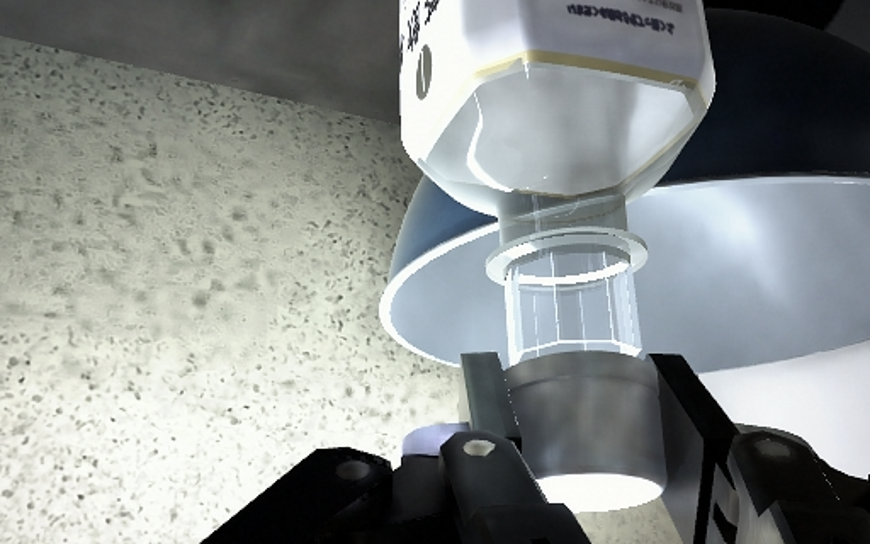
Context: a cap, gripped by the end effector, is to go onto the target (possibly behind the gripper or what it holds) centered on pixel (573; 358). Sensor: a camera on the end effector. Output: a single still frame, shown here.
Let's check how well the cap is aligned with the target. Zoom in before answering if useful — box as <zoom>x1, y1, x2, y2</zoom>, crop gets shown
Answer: <zoom>450, 244, 750, 544</zoom>
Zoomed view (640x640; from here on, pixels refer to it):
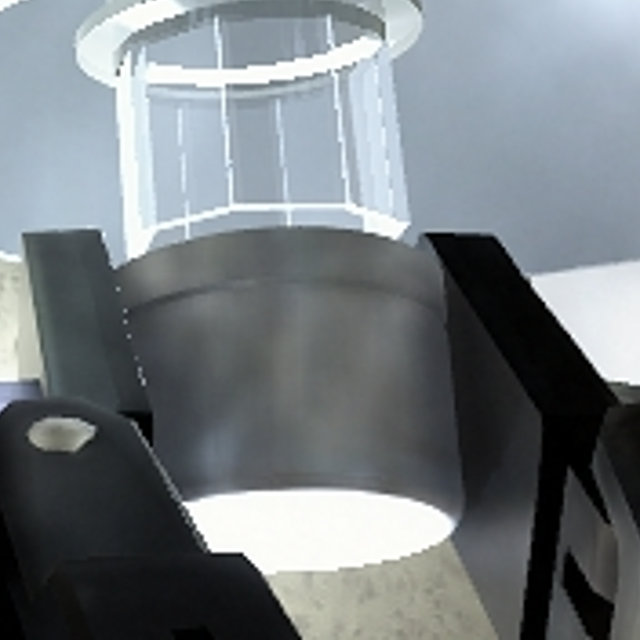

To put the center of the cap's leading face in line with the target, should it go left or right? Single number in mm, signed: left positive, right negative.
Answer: -0.4

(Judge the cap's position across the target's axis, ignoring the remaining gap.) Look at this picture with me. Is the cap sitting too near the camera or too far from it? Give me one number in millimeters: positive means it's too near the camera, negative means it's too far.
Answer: +3.4 mm

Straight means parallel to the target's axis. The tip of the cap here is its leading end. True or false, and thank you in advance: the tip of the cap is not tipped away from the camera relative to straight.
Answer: False

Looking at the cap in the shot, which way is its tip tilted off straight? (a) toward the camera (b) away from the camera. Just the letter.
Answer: b

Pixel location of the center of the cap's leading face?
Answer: x=264, y=294

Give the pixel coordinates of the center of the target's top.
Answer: x=264, y=242

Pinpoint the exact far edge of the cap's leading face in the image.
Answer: x=269, y=353

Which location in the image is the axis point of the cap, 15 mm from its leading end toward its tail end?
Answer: x=278, y=457

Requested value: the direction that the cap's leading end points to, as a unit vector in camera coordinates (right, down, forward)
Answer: [0.00, -0.87, 0.49]

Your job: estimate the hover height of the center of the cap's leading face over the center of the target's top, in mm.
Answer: 5.6 mm

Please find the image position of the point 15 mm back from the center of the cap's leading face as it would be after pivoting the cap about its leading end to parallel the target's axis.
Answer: x=279, y=463

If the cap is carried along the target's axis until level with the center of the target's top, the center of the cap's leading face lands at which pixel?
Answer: x=259, y=233
